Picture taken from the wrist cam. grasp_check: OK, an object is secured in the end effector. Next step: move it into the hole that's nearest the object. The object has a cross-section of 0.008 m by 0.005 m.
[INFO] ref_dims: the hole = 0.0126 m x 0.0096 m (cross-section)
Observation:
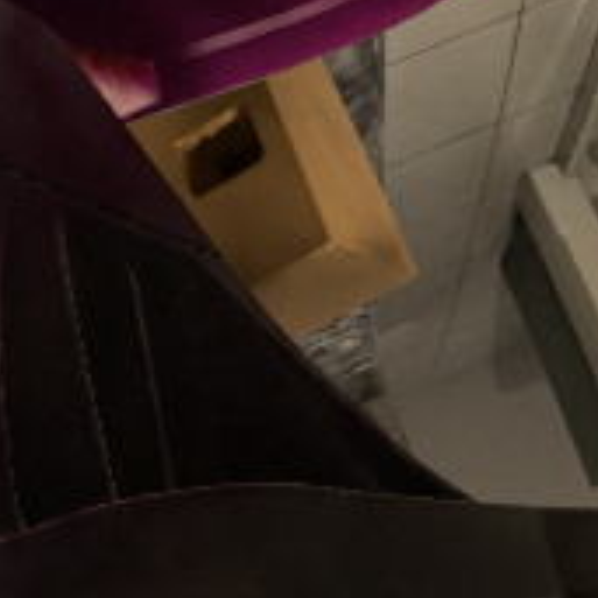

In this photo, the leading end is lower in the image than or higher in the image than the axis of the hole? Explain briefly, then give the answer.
Leading end at [132, 93], hole at [218, 150]
Gap along the axis ≈ 21.8 mm
Pushed straight in, it lands at [224, 138]
Its miss has a component of 13.1 px toward the top of the picture
Scale that way ≈ 7.19 px/mm
Offset = 13.1 / 7.19 = 1.8 mm
So: Higher
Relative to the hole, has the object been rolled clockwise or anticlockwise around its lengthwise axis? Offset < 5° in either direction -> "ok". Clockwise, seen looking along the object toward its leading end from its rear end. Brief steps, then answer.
Across its leading end, its midline runs from [128, 74] to [136, 112]
Matched to the hole, that would run from [125, 76] to [139, 110]
So it's rolled about 11° clockwise
So: Clockwise
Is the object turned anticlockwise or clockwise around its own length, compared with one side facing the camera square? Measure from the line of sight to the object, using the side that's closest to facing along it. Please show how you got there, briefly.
Across its leading end, its midline runs from [128, 74] to [136, 112]
Square to the camera, that would run from [136, 73] to [128, 113]
So it's rolled about 30° anticlockwise
So: Anticlockwise
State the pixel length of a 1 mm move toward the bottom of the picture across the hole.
7.2
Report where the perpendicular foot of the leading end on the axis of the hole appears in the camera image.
[126, 106]
